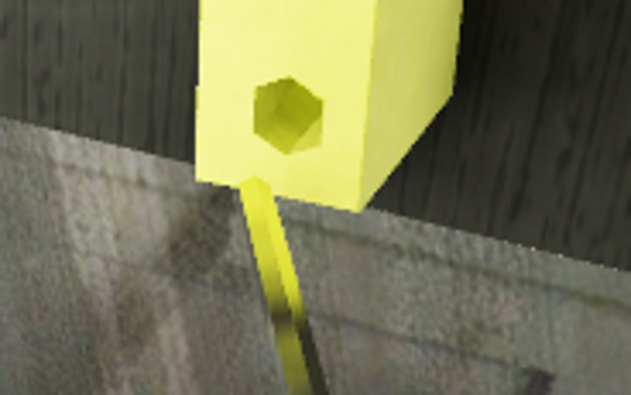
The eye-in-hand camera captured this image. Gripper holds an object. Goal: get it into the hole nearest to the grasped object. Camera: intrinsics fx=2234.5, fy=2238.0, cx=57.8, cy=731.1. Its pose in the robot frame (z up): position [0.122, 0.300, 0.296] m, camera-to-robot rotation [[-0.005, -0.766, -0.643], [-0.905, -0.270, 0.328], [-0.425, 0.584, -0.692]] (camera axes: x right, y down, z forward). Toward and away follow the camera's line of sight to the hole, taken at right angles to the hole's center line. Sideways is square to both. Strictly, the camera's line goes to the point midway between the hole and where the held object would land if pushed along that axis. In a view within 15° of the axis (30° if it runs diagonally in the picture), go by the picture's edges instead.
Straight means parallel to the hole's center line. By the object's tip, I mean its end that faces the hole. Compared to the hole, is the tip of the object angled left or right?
Left.

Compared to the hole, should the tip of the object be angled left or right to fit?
Right.

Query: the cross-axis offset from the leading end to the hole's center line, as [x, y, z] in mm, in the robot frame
[8.1, -2.1, 0.0]

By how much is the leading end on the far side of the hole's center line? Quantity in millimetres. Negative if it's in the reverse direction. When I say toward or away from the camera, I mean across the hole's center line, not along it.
7.8

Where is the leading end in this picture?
(253, 190)

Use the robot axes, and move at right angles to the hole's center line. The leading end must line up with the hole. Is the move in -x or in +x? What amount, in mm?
+x, 8.1 mm

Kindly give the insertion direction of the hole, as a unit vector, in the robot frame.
[0.00, 0.00, -1.00]

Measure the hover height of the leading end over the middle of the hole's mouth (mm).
5.9 mm

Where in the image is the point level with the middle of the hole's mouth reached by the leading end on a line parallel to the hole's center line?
(269, 171)

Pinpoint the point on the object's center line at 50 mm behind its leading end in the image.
(284, 339)

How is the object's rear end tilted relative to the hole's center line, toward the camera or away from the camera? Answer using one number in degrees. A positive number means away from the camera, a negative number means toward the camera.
-21

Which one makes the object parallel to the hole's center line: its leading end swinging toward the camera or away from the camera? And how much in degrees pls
Toward, 21°

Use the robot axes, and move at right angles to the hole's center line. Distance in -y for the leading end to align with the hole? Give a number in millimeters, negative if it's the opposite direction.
2.1

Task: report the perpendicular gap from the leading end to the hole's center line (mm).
8.3 mm
